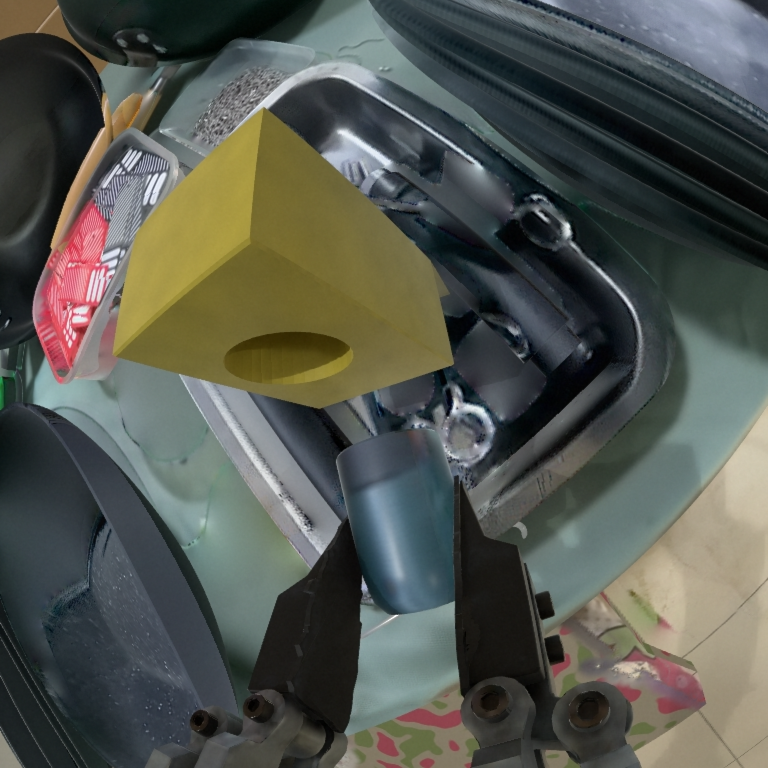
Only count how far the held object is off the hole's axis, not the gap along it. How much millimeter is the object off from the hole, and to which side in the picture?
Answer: 24.6 mm to the right

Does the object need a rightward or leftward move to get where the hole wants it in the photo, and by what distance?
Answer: Leftward, 24.6 mm

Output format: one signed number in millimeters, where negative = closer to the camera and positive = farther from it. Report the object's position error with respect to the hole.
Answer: 11.8

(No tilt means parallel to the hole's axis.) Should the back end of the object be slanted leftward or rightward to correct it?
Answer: It should be slanted leftward.

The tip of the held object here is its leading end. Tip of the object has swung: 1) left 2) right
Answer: 1

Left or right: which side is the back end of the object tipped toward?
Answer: Right

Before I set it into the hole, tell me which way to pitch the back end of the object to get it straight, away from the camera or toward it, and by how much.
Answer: Away from the camera by 6.5°

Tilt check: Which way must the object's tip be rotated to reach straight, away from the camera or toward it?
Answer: The tip must be rotated 6.5° toward the camera.
